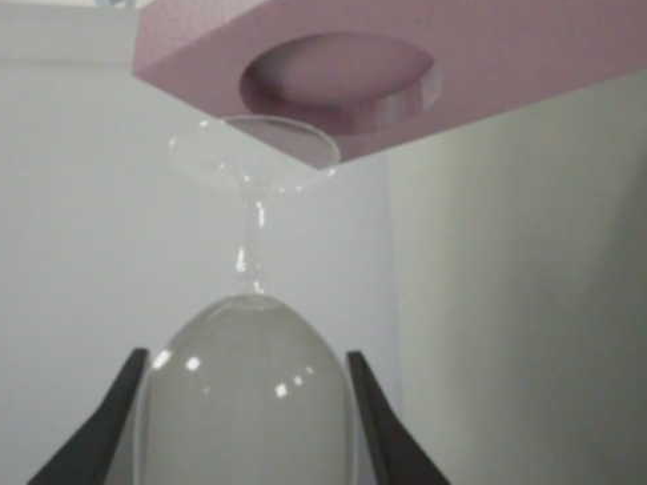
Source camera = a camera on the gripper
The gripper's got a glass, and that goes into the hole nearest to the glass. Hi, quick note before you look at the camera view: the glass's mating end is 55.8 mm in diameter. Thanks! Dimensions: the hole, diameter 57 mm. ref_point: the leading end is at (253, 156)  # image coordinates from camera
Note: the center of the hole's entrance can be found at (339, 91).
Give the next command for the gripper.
Shift the glass 25.8 mm right and 31.9 mm closer to the camera. Then guide it straight in.
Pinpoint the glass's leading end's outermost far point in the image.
(258, 189)
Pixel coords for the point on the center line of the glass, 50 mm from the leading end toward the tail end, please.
(250, 309)
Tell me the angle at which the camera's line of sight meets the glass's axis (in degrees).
64°
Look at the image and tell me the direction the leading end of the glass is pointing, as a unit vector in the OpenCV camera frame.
[0.01, -0.91, 0.42]
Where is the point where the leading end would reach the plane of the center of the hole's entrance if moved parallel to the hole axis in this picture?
(254, 140)
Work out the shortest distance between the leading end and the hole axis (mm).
41.0 mm
